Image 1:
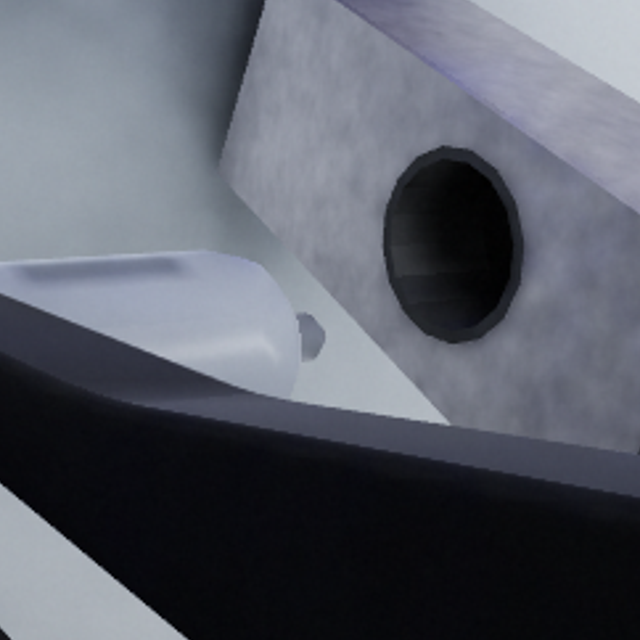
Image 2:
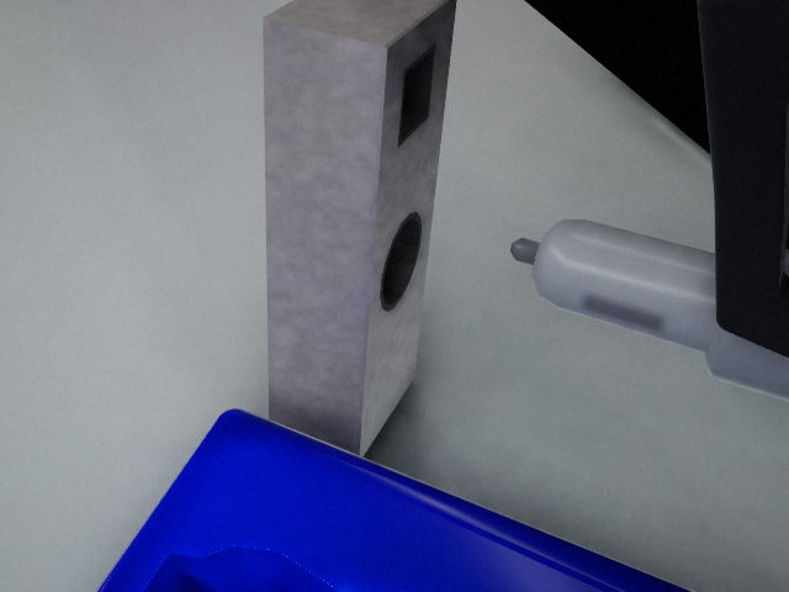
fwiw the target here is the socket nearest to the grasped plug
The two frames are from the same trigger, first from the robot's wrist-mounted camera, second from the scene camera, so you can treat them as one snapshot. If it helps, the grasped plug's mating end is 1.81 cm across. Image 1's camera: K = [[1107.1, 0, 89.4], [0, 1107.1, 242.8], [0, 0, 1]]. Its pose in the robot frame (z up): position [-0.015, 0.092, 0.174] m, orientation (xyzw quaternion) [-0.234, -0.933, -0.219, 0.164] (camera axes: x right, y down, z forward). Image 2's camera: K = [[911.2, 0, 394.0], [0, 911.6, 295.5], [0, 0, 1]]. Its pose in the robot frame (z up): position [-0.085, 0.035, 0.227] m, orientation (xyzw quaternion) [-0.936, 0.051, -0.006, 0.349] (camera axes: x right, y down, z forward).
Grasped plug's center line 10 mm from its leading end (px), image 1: (233, 345)
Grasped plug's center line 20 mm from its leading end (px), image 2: (608, 274)
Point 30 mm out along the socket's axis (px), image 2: (536, 303)
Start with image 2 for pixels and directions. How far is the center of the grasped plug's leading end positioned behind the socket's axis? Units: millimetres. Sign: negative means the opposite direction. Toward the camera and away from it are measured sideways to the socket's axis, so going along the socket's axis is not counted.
-2.5
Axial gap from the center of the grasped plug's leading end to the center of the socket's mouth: 22.2 mm
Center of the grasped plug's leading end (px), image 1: (319, 335)
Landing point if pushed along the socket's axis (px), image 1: (489, 318)
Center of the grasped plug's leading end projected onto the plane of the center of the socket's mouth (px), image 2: (411, 217)
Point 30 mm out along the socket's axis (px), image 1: (216, 259)
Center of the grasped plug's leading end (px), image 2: (511, 246)
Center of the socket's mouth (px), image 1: (447, 244)
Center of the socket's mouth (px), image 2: (401, 261)
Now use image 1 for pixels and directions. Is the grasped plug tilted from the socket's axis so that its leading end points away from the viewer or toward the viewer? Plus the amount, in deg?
0 degrees
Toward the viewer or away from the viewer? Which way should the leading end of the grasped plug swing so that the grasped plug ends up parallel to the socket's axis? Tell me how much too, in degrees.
0 degrees
